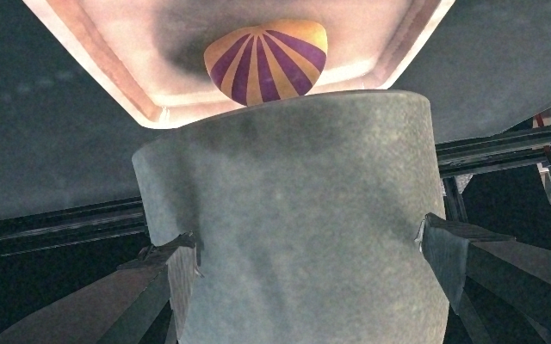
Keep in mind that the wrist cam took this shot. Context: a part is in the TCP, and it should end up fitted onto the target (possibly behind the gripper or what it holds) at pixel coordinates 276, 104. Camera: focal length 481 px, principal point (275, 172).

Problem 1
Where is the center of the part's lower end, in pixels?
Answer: (281, 134)
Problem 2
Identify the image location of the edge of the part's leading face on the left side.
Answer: (140, 160)
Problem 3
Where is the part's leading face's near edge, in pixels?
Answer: (275, 97)
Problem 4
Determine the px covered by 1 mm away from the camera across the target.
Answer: 0.7
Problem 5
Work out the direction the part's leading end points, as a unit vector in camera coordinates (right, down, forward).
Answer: [-0.18, -0.98, 0.11]
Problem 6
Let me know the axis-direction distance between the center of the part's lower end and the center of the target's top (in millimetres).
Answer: 15.8 mm
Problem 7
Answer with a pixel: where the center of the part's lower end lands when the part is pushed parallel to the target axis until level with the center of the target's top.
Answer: (275, 99)
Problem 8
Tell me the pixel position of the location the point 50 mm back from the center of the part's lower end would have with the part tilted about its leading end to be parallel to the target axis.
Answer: (303, 249)
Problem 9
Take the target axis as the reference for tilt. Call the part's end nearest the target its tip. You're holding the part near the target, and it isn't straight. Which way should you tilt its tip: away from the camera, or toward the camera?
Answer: away
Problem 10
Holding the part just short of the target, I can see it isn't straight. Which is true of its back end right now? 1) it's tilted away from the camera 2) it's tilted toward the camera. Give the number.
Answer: 1
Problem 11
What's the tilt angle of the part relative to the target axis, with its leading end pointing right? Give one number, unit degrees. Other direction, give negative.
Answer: 0
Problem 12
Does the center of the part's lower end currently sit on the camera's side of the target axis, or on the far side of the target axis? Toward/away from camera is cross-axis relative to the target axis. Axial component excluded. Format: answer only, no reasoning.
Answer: camera's side
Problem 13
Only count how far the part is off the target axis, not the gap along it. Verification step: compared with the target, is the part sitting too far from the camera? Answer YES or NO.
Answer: NO
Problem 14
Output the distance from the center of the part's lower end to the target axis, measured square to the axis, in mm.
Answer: 6.1 mm
